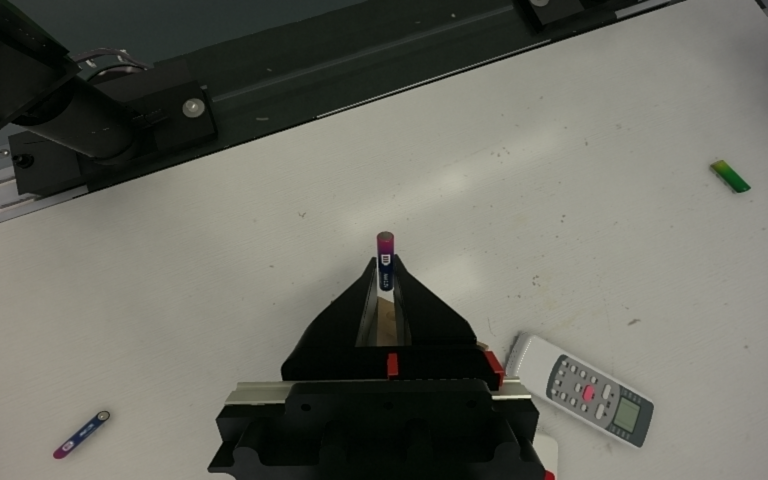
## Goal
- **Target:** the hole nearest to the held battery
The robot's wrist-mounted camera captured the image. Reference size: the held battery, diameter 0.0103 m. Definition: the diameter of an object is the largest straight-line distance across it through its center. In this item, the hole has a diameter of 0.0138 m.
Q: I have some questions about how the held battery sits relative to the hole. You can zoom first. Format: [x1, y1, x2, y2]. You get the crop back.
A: [320, 210, 460, 350]
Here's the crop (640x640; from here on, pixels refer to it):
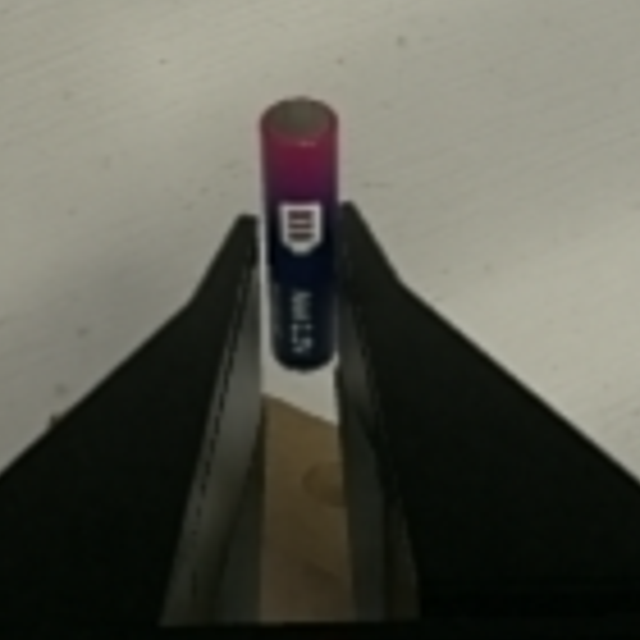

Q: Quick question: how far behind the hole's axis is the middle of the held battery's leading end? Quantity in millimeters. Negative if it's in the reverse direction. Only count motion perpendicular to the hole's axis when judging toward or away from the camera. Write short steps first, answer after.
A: Leading end at [304, 353], hole at [346, 484]
Gap along the axis ≈ 20.8 mm
Pushed straight in, it lands at [295, 479]
Its miss has a component of 0.4 px away from the viewer
Scale that way ≈ 3.38 px/mm
Offset = 0.4 / 3.38 = 0.1 mm
=> 0.1

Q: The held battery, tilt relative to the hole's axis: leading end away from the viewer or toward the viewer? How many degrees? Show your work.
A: If it were straight, the held battery would be seen about 67° from end-on
It's seen about 40° from end-on
Its rear end leans 67 - 40 = 27° toward the viewer, so its leading end points away from the viewer
=> 27° away
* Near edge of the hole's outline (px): [345, 508]
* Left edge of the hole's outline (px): [301, 480]
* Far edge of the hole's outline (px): [346, 461]
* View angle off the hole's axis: 60°
